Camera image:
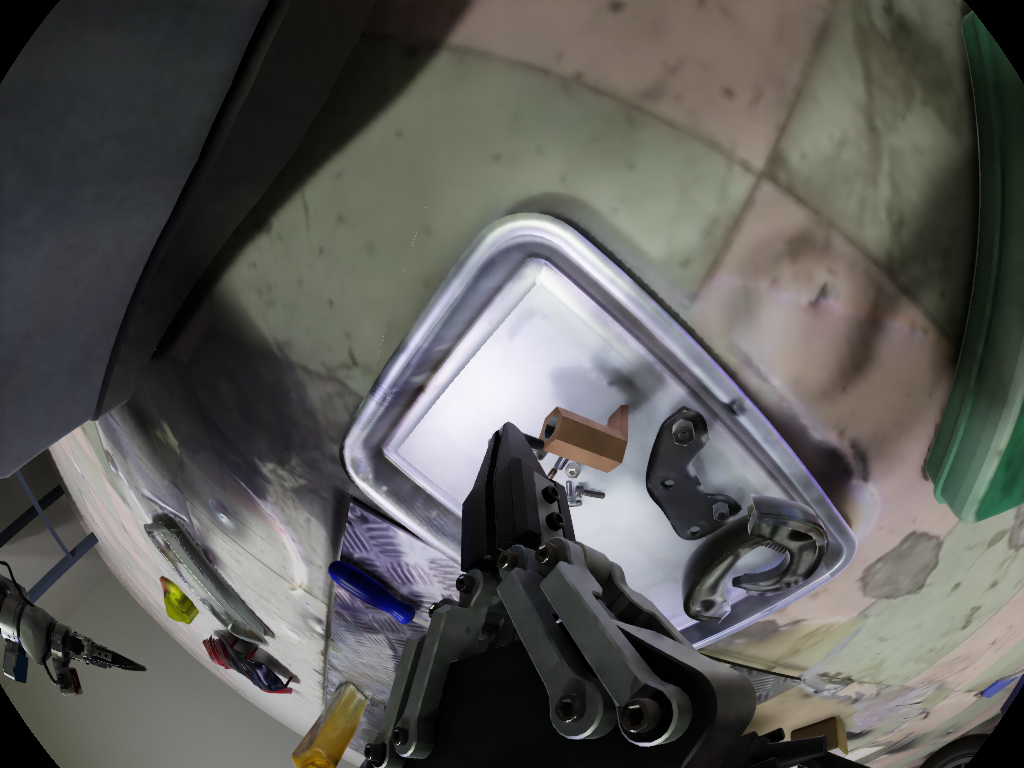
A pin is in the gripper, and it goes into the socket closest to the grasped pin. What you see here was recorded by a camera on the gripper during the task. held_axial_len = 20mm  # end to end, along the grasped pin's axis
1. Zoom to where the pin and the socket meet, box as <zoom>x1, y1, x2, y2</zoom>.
<zoom>460, 390, 580, 510</zoom>
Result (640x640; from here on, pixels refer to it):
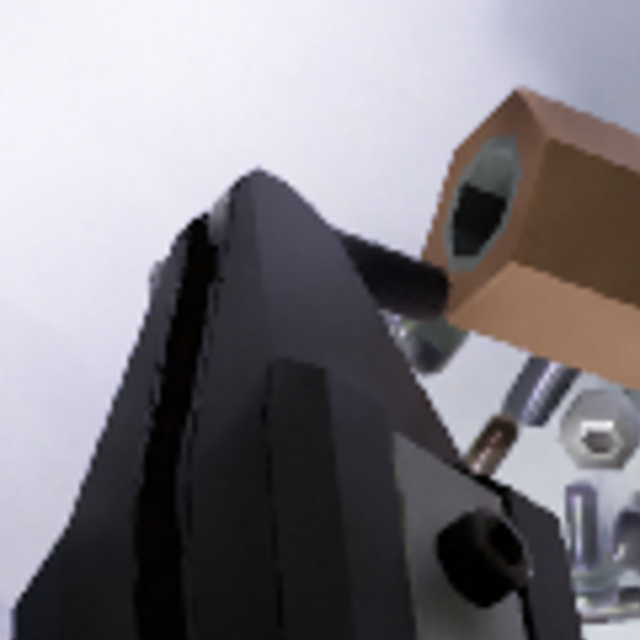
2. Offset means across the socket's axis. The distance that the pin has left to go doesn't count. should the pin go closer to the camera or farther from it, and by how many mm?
farther from the camera, 5.0 mm
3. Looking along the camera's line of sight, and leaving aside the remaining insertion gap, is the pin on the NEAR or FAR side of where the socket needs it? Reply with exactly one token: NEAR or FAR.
NEAR
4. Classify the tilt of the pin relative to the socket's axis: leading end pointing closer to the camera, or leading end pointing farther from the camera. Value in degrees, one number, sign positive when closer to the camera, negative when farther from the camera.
-13
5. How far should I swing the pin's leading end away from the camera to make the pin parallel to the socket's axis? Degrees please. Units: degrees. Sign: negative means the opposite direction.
-13
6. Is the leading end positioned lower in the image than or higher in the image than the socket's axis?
lower
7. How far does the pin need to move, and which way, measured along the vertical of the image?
8.2 mm toward the top
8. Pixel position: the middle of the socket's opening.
[481, 202]
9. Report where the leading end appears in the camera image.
[432, 297]
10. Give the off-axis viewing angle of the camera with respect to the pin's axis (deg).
54 degrees
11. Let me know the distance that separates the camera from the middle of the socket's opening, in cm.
17.2 cm
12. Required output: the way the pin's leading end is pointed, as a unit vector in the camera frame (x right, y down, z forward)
[0.79, 0.36, 0.49]
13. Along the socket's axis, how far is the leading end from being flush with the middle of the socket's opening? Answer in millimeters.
3.2 mm
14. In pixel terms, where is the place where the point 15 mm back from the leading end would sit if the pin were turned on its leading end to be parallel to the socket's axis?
[257, 232]
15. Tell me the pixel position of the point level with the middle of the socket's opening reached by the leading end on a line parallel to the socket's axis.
[468, 310]
